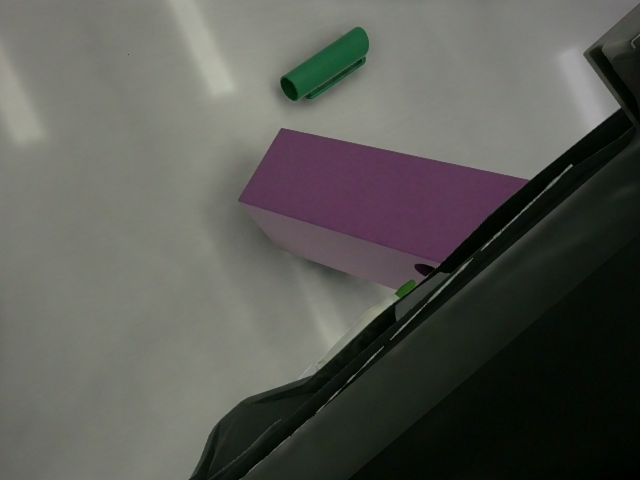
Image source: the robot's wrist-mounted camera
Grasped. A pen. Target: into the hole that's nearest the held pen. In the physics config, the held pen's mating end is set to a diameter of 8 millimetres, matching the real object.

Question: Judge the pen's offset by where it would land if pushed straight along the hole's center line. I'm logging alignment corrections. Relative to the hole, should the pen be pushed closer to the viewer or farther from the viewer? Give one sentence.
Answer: It should be pushed farther from the viewer.

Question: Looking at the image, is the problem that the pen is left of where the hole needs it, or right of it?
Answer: It's left of it.

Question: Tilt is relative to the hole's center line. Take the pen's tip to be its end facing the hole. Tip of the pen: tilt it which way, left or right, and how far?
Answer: 17° to the left
